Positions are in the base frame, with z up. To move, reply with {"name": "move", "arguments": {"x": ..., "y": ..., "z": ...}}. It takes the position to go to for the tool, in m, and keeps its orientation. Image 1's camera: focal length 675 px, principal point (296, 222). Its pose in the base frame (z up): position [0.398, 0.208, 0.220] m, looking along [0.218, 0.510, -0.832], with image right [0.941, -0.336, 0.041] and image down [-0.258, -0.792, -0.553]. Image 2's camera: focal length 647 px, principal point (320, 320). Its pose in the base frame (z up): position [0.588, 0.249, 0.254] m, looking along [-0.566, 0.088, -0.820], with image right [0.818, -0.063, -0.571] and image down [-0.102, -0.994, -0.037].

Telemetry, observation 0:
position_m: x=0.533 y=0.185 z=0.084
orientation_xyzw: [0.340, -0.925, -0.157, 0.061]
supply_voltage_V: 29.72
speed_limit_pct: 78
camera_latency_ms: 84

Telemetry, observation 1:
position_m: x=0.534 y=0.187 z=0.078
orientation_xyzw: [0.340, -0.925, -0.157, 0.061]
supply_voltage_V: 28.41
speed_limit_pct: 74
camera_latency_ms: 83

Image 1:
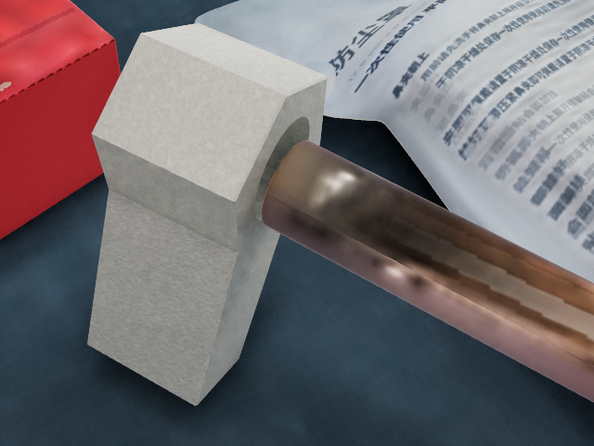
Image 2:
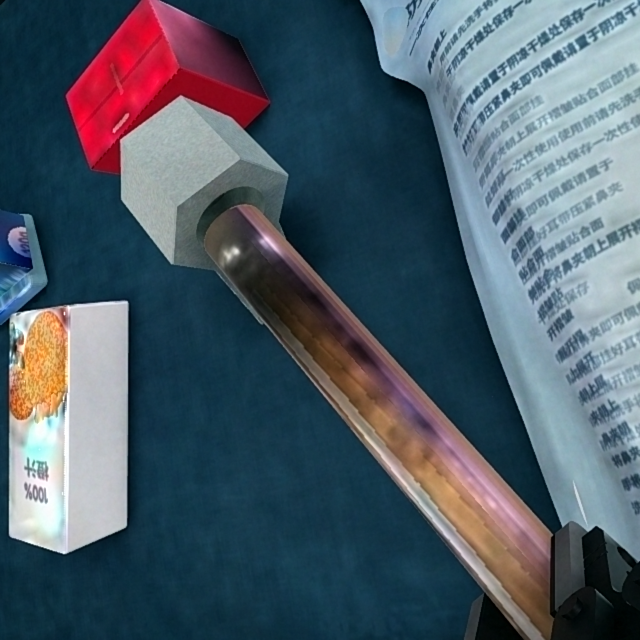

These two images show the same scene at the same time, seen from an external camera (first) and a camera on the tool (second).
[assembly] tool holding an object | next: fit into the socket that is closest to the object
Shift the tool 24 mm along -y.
{"name": "move", "arguments": {"x": 0.534, "y": 0.163, "z": 0.078}}
